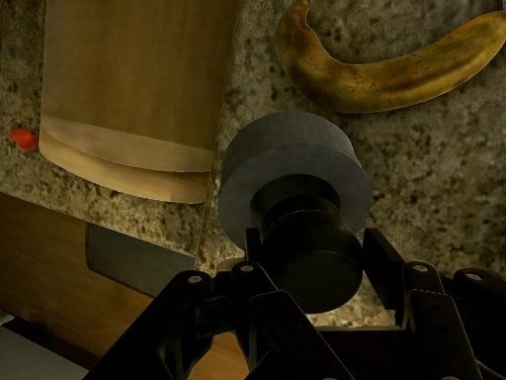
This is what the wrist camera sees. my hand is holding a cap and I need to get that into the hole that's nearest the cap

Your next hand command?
Tilt the cap's back end 6° farther from the camera, pivoting on its leading end. Move the cap 0.003 m left. Then slide it straight in.
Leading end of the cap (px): [302, 229]
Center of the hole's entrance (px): [294, 211]
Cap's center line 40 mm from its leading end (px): [314, 281]
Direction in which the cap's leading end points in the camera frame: [-0.02, -0.50, 0.86]
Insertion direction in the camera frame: [-0.02, -0.60, 0.80]
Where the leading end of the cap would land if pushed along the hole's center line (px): [298, 210]
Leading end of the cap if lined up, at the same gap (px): [297, 230]
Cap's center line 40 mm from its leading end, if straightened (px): [313, 287]
